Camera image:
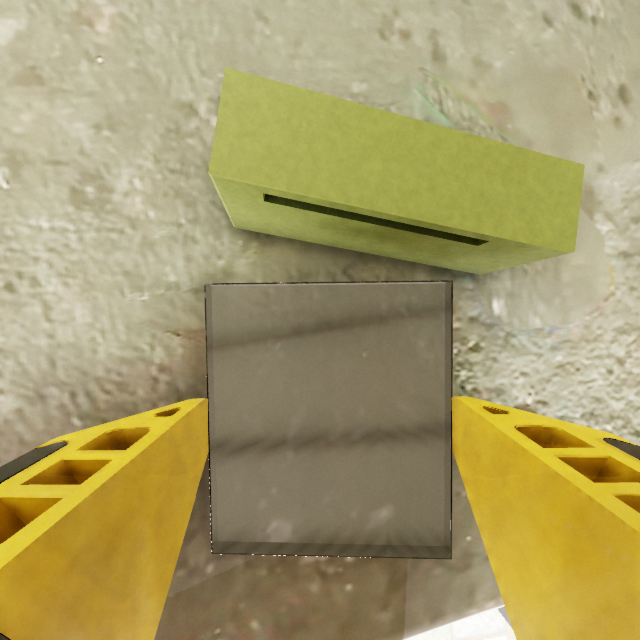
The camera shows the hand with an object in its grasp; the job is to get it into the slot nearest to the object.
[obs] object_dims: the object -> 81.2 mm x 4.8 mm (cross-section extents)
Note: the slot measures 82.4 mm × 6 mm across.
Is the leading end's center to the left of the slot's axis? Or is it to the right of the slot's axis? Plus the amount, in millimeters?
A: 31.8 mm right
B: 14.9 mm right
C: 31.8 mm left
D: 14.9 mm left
D
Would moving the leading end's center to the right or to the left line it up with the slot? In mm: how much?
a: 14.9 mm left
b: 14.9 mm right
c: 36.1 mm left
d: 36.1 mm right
b
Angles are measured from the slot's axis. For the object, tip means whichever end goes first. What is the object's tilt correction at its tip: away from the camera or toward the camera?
The tip needs 4° away from the camera.
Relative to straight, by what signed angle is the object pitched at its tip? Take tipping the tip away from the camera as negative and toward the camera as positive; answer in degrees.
+4°
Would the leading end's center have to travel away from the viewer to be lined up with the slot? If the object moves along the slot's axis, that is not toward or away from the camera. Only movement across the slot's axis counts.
yes
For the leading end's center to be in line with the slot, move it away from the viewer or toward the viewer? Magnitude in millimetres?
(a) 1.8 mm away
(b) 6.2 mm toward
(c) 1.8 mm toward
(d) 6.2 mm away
d
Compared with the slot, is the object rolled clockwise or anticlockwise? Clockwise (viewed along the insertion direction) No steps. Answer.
anticlockwise
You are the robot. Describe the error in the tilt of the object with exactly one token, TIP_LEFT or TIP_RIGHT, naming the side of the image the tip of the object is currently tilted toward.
TIP_LEFT
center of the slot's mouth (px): (380, 221)
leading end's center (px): (327, 282)
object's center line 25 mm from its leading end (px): (328, 356)
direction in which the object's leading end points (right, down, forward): [-0.01, -1.00, -0.03]
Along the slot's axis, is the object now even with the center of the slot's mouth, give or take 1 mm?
no
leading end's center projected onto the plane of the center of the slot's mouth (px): (338, 209)
